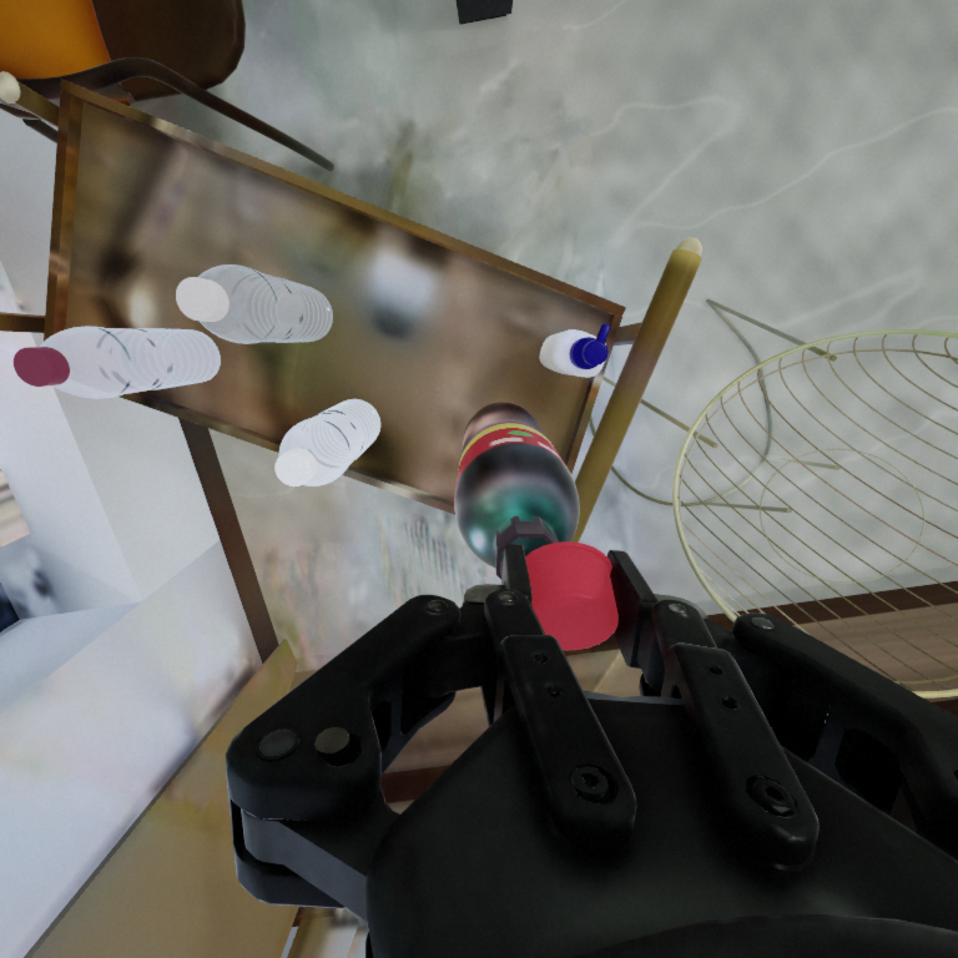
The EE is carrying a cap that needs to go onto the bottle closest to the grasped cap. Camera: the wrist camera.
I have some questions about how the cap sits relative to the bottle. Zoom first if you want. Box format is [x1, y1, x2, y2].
[440, 470, 630, 660]
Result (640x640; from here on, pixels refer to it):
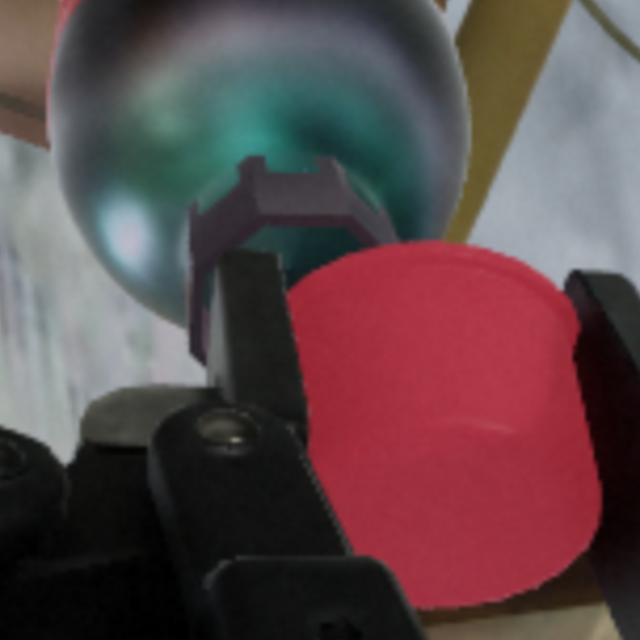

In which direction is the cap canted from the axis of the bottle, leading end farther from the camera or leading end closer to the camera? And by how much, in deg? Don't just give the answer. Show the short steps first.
If it were straight, the cap would be seen about 30° from end-on
It's seen about 50° from end-on
Its rear end leans 50 - 30 = 20° farther from the camera, so its leading end points closer to the camera
Final answer: Closer, 20 deg

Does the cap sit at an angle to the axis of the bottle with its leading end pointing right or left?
Right
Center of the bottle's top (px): (298,315)
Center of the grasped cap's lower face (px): (418,349)
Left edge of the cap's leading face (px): (262,372)
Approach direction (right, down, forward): [-0.01, -0.29, 0.96]
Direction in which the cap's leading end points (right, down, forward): [0.05, -0.63, 0.78]
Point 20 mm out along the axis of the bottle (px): (321,408)
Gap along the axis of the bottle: 11.9 mm
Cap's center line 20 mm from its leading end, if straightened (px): (458,455)
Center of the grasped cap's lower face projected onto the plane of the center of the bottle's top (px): (398,297)
